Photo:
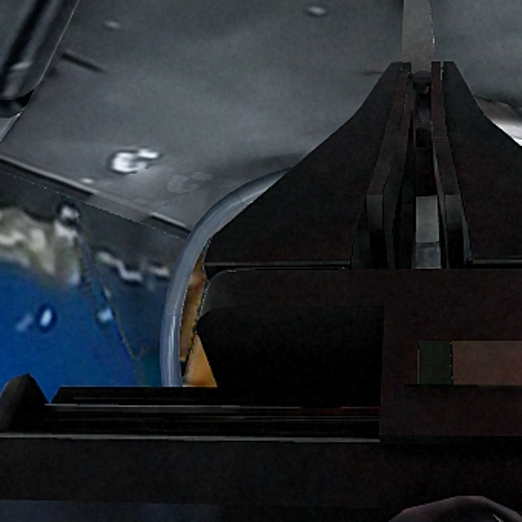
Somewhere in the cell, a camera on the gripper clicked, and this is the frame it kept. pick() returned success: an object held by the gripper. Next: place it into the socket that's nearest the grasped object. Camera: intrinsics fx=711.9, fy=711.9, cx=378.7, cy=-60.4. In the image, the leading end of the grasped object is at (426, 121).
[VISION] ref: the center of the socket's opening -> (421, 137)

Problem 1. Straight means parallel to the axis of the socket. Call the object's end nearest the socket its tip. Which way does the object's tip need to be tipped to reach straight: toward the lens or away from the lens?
Away from the lens, by 15°.
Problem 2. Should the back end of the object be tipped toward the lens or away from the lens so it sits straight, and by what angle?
Toward the lens, 15°
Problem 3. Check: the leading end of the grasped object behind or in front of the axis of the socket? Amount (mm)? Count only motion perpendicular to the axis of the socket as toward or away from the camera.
3 mm behind
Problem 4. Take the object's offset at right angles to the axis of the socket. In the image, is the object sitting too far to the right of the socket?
Yes
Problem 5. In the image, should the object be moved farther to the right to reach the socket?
No
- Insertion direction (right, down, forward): [0.10, 0.76, 0.64]
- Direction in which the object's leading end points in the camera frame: [0.10, 0.90, 0.42]
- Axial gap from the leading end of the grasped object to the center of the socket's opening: 2 mm
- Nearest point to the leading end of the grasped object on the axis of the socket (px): (420, 132)
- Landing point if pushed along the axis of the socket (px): (427, 126)
